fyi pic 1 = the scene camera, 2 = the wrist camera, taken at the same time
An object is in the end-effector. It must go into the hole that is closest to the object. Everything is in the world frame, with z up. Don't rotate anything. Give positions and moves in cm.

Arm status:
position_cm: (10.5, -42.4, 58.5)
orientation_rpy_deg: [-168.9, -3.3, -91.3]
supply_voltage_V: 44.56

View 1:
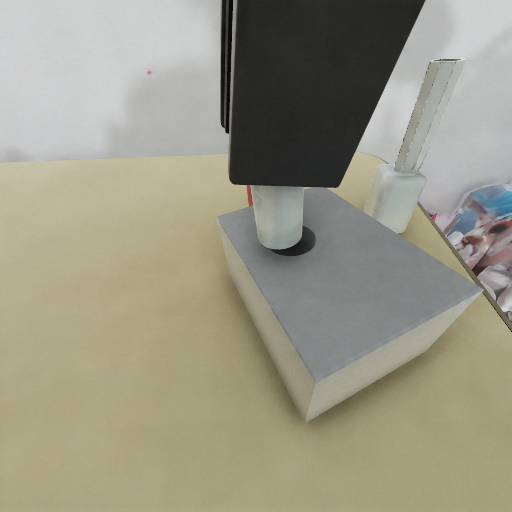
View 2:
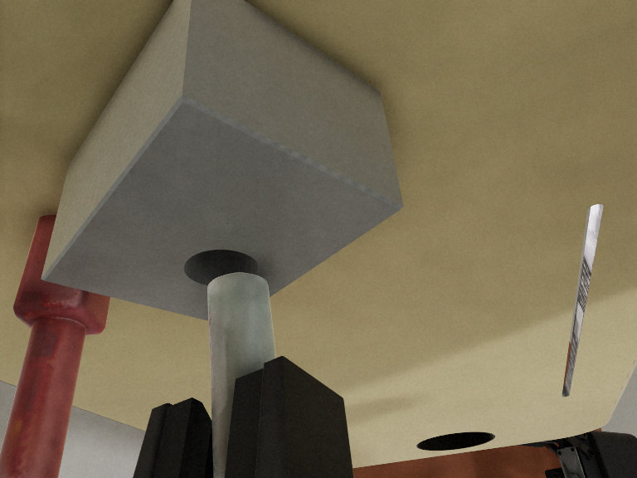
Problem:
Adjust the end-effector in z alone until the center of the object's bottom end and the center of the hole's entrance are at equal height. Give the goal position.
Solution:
(10.5, -42.4, 58.2)
